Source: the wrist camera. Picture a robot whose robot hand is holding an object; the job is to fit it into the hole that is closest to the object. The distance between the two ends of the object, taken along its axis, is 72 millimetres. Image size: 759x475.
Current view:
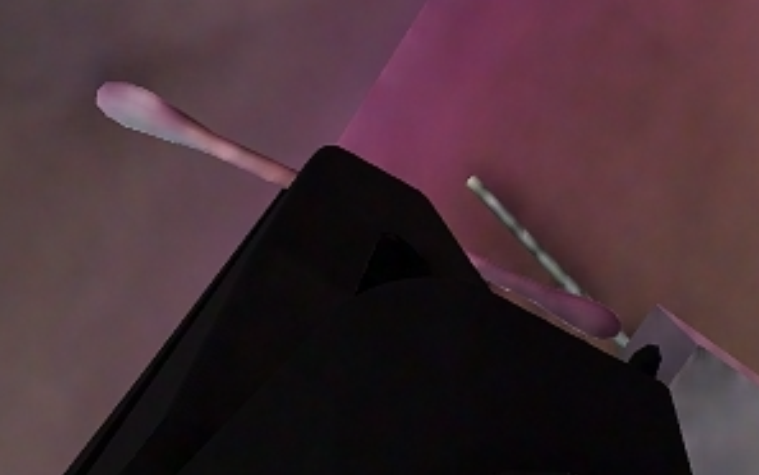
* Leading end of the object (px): (617, 330)
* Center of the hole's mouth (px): (639, 372)
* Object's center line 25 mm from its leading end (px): (462, 258)
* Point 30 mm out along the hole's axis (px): (441, 236)
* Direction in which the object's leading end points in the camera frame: [0.76, 0.44, 0.48]
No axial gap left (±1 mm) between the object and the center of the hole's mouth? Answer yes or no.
Yes
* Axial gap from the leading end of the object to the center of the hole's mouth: 0.4 mm
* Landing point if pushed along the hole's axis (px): (620, 332)
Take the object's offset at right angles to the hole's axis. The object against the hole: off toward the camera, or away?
away
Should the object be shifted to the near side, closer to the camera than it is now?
Yes
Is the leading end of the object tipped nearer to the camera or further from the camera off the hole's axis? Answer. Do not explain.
Further
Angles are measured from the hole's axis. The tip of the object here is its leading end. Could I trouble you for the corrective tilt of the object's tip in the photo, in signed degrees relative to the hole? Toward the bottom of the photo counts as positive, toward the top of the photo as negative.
+8°
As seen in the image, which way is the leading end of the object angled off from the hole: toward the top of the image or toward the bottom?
top
